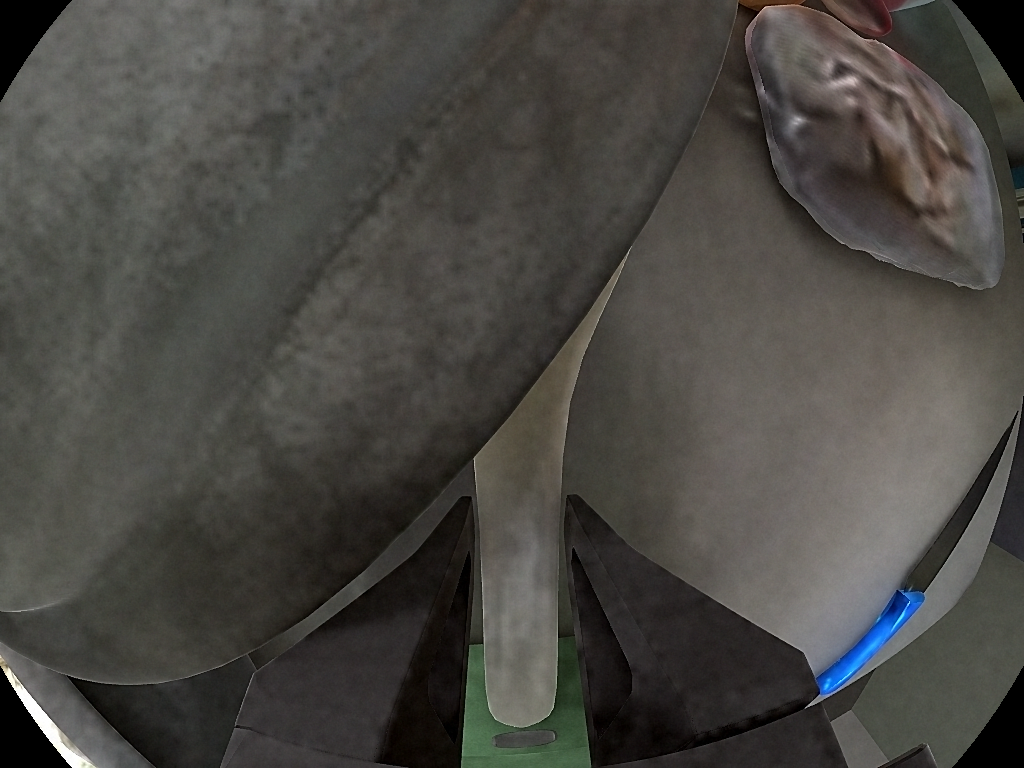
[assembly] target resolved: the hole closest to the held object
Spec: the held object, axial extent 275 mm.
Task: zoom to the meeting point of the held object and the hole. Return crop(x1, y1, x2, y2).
crop(420, 538, 650, 768)
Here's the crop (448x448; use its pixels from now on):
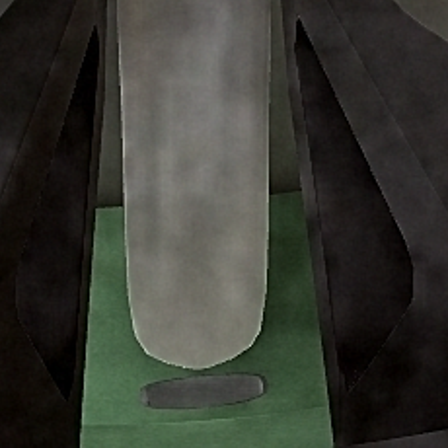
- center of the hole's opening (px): (203, 391)
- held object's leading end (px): (198, 354)
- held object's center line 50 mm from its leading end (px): (197, 213)
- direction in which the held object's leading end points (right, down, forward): [0.02, 0.98, 0.19]
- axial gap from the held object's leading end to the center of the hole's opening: 18.3 mm
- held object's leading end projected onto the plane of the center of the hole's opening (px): (202, 392)
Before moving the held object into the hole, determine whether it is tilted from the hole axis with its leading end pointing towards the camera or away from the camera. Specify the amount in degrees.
away, 1°
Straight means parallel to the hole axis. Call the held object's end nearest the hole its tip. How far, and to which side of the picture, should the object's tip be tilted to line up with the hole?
3° to the right
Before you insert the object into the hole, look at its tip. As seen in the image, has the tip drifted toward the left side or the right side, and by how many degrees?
The left side, 3 degrees
